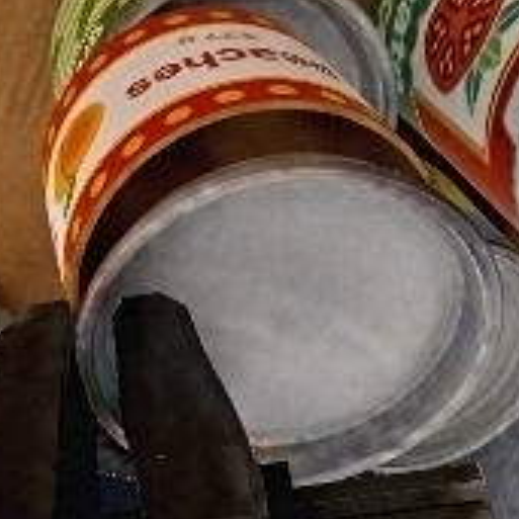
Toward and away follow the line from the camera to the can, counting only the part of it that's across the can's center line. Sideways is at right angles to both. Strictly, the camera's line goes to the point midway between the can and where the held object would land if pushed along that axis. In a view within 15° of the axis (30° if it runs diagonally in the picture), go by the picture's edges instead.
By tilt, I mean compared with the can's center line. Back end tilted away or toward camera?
away

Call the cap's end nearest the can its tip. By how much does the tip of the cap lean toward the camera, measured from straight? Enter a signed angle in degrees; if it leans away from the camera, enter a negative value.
5°

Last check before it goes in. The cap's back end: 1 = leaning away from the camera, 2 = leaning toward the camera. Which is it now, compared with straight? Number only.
1

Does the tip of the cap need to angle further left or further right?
Further left

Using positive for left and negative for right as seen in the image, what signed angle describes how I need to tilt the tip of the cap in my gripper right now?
9°
